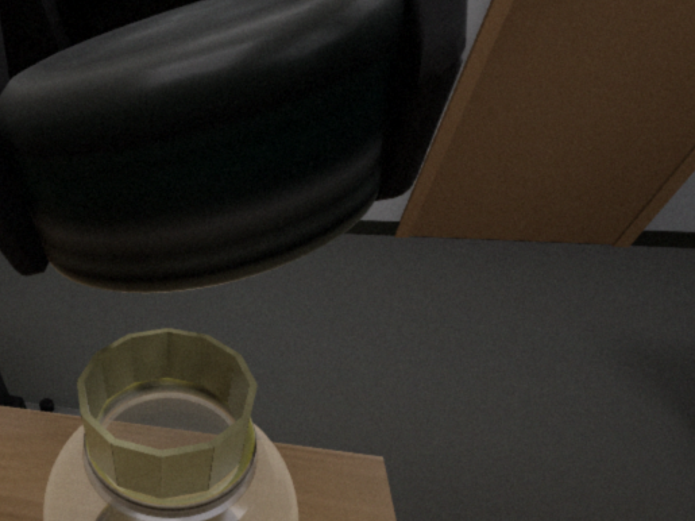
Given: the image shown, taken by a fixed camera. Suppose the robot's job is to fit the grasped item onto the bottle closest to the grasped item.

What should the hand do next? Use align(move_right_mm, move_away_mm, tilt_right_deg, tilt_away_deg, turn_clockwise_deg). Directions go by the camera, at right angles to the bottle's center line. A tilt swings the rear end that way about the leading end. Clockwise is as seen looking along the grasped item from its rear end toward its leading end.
align(-4.4, 2.6, 10, -1, 0)
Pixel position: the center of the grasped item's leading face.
[197, 205]
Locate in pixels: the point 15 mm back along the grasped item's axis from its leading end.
[179, 61]
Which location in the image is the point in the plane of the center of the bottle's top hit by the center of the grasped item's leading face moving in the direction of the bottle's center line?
[187, 392]
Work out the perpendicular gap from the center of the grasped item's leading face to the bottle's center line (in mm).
5.1 mm
